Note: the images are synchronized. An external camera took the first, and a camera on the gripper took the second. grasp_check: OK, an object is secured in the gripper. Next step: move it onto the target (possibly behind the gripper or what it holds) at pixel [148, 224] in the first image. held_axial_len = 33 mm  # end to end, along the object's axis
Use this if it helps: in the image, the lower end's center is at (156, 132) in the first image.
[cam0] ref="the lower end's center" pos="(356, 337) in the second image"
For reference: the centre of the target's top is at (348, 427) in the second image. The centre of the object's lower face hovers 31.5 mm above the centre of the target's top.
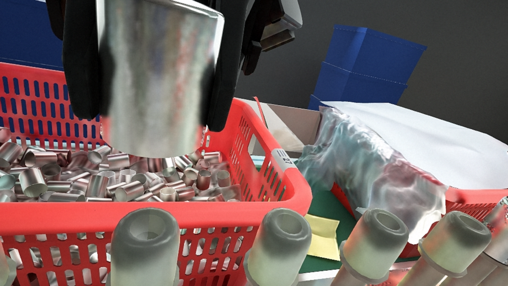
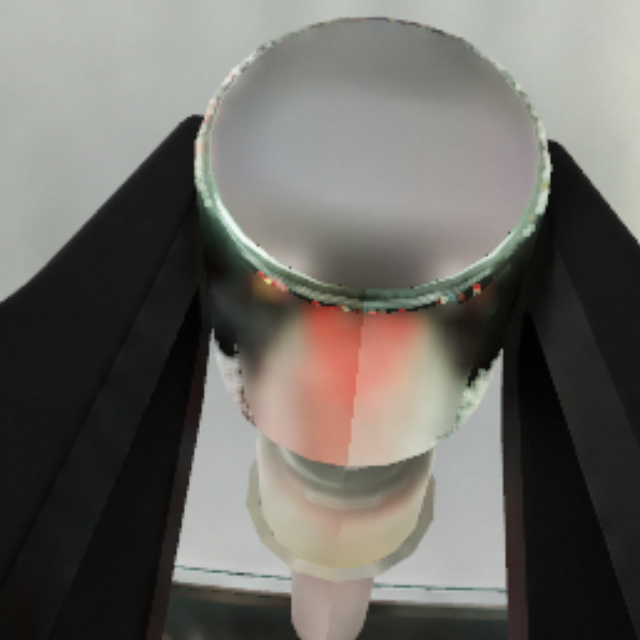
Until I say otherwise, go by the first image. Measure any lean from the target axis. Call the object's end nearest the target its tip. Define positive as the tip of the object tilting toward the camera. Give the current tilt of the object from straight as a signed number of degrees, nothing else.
-1.7

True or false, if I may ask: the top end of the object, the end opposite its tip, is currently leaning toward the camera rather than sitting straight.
True

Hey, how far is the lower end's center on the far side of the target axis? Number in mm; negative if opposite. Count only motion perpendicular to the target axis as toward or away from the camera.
+2.2

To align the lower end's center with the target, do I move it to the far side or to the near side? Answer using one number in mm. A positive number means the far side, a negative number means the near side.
-2.2

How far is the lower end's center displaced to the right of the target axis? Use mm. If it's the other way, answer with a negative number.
+0.4
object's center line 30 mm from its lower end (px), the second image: (373, 162)
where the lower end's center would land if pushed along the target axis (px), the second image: (343, 445)
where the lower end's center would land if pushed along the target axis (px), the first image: (150, 219)
